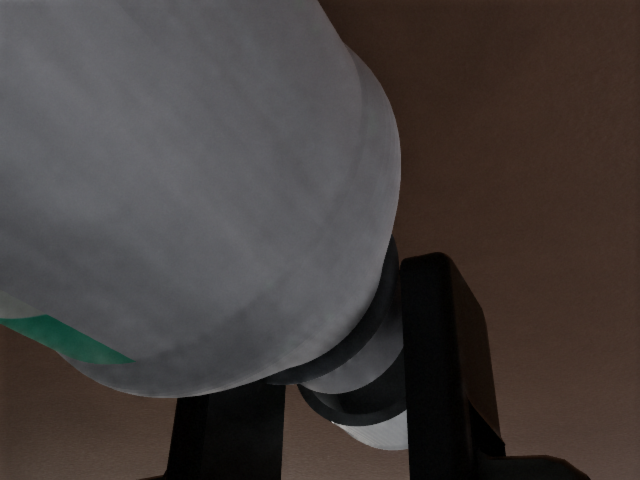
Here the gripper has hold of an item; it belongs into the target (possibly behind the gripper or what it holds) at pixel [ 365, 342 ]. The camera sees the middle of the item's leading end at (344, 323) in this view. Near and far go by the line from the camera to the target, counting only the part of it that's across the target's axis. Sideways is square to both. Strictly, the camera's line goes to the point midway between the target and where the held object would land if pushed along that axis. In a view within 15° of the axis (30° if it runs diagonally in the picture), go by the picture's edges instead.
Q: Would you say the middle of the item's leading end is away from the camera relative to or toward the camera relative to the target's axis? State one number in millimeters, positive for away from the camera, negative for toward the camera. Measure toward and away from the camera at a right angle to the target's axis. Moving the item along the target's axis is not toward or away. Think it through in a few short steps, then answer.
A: Leading end at (344, 323), target at (365, 342)
Gap along the axis ≈ 11.2 mm
Pushed straight in, it lands at (372, 349)
Its miss has a component of 9.7 px toward the camera
Scale that way ≈ 4.81 px/mm
Offset = 9.7 / 4.81 = 2.0 mm
Answer: -2.0
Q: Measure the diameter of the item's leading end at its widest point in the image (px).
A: 147 px
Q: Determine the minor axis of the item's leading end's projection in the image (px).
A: 119 px
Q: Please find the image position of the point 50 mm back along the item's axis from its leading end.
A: (138, 133)
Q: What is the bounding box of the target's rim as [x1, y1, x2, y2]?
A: [302, 277, 435, 414]
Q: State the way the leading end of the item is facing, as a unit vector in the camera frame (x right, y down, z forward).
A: [0.46, 0.50, 0.73]
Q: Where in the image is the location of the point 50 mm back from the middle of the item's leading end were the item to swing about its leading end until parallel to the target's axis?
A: (136, 134)
